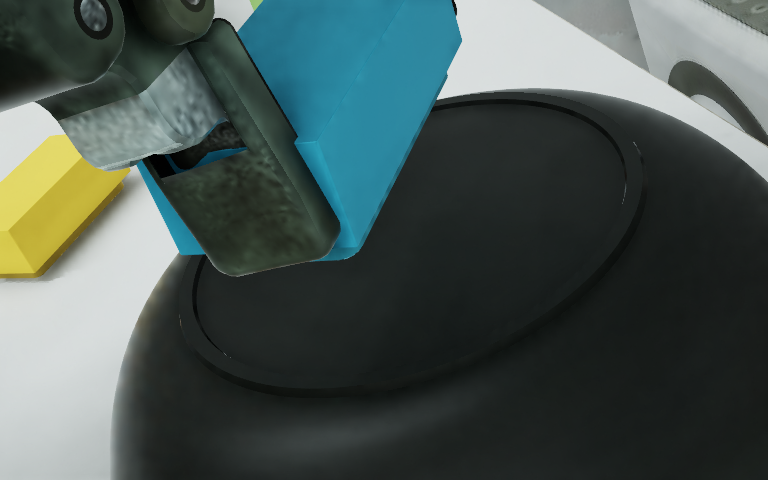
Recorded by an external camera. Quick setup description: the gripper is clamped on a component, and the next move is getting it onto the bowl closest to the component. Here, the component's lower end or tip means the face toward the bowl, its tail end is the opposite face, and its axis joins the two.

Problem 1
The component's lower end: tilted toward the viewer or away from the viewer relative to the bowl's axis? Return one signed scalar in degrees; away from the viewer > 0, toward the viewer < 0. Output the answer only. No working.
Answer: 2
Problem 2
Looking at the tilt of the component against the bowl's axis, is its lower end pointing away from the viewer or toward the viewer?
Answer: Away
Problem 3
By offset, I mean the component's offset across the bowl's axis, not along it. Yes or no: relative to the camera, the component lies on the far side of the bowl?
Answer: No
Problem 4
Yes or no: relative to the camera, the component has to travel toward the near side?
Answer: No
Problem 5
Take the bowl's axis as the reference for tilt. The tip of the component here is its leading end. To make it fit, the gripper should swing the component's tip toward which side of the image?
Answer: Right
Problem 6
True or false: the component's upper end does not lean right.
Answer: false
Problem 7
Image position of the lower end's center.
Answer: (341,161)
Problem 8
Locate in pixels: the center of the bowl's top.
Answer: (402,222)
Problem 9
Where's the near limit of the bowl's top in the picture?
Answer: (466,373)
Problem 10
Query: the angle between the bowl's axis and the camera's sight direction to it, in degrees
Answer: 59 deg
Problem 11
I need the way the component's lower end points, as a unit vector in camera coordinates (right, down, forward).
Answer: [0.29, 0.79, 0.55]
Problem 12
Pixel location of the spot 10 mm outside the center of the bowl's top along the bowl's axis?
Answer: (386,181)
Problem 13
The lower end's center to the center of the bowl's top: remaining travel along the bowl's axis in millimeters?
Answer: 22.5 mm
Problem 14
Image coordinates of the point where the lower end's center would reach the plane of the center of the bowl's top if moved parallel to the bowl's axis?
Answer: (381,258)
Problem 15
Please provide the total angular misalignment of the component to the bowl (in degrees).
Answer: 2 deg
